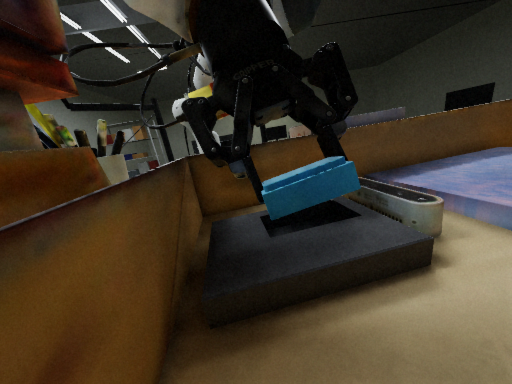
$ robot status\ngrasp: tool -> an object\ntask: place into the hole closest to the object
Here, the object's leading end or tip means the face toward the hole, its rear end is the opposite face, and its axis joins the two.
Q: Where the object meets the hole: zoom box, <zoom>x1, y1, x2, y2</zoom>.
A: <zoom>240, 120, 430, 310</zoom>
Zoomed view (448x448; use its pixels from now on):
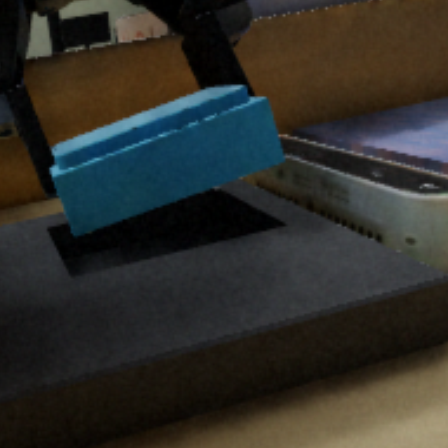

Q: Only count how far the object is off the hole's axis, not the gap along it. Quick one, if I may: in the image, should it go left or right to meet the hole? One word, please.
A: left

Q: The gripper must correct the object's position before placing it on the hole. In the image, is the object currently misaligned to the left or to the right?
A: To the right

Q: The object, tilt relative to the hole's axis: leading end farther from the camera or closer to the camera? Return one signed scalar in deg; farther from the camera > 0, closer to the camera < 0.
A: -4

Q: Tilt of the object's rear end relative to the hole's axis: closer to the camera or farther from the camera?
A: farther

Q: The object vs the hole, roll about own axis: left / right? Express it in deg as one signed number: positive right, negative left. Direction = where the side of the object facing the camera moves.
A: -8

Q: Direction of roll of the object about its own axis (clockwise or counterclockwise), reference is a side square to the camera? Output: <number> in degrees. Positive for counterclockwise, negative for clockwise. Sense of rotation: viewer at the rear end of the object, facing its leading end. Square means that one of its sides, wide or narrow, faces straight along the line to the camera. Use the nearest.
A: 12

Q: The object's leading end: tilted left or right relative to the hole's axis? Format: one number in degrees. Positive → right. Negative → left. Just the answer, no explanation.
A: 12

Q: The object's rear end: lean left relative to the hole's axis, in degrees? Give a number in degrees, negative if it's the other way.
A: 12
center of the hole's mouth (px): [156, 226]
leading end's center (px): [162, 188]
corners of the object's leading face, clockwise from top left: [66, 209], [235, 148], [286, 161], [74, 237]
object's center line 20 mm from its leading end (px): [143, 130]
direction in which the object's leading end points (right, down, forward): [0.35, 0.92, 0.16]
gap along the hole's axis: 13 mm
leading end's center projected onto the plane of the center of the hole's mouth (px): [166, 226]
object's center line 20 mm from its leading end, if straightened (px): [157, 128]
